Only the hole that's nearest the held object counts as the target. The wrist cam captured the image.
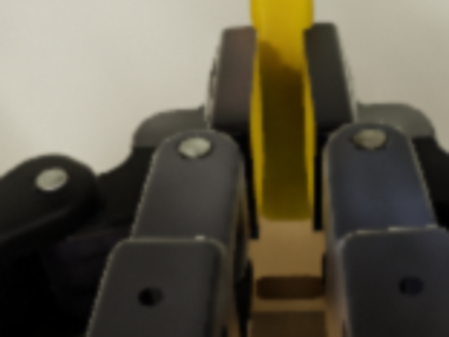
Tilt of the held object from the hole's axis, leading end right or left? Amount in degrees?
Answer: 1 degree right
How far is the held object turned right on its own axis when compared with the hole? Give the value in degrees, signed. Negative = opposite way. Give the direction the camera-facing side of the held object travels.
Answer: -6
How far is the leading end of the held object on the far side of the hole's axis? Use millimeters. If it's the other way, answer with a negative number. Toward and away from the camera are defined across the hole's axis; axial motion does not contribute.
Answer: 0.3
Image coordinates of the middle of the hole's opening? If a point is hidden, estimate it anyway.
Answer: (289, 287)
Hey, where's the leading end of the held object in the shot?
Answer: (289, 216)
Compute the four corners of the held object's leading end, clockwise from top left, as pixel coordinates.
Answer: (265, 209), (317, 208), (315, 224), (259, 224)
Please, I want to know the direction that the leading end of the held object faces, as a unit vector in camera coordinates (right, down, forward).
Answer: [0.04, 0.98, 0.18]
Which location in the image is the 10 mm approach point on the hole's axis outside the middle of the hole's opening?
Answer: (289, 241)
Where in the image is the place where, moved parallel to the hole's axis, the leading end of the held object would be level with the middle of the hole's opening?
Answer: (290, 286)
